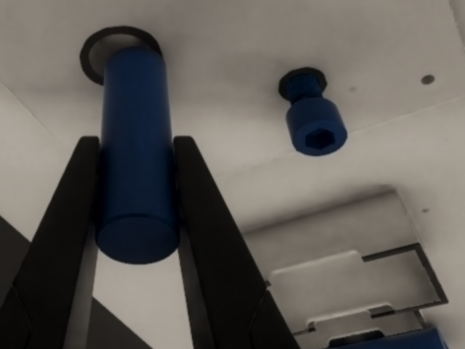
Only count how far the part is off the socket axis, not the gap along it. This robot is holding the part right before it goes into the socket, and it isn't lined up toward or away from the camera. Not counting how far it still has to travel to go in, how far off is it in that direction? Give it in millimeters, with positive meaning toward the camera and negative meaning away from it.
-1.5 mm
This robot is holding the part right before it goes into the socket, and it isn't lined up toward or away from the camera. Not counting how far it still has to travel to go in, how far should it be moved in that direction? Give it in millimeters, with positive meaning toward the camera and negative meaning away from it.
+1.5 mm
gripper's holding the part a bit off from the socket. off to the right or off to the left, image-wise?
to the right
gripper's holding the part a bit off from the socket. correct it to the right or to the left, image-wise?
to the left
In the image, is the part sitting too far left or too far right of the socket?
Right
